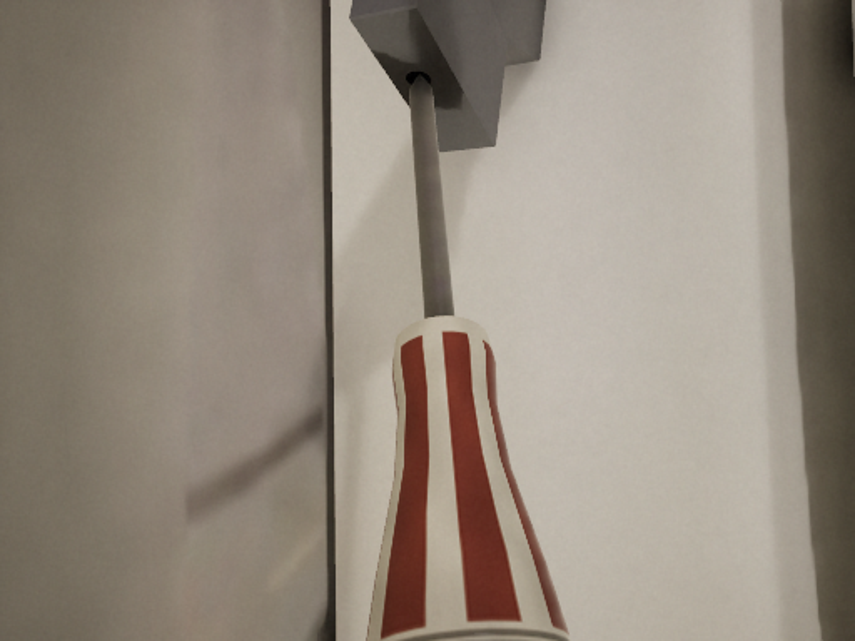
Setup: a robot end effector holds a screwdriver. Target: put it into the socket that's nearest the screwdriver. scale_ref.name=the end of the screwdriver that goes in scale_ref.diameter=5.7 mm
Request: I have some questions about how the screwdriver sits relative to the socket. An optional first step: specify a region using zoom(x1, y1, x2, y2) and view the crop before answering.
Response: zoom(320, 10, 510, 200)
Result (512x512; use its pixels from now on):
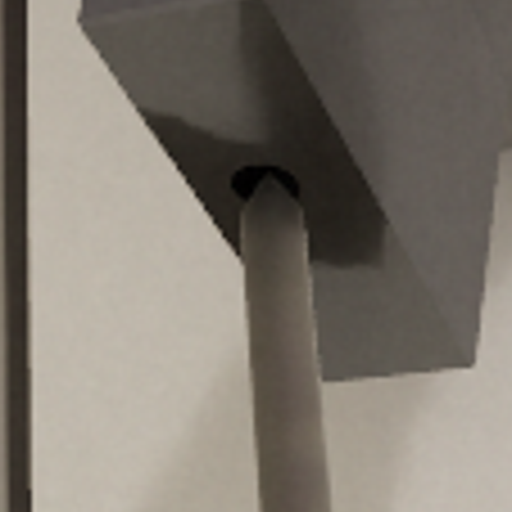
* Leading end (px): (267, 170)
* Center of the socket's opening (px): (265, 186)
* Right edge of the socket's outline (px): (300, 192)
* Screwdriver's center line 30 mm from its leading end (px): (285, 399)
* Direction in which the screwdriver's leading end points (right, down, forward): [-0.05, -0.81, 0.59]
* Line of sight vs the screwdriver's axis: 36°
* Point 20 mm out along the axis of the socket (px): (235, 377)
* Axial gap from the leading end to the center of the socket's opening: 0.7 mm
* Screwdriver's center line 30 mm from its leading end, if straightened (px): (221, 466)
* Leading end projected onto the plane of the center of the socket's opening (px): (268, 164)
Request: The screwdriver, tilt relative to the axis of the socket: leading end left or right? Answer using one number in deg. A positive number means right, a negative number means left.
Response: -8
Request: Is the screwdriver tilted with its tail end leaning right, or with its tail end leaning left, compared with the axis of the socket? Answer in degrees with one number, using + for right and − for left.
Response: 8
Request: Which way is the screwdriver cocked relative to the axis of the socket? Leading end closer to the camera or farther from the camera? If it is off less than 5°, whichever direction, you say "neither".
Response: Farther
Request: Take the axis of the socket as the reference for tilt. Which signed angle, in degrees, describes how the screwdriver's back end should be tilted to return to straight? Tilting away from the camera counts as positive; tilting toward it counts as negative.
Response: +18°
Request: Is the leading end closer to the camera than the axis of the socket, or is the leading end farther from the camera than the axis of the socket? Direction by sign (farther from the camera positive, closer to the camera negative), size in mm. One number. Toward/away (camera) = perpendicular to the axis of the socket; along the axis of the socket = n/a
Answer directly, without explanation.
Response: -3.3
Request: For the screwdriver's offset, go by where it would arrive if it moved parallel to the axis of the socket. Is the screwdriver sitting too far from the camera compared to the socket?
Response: No
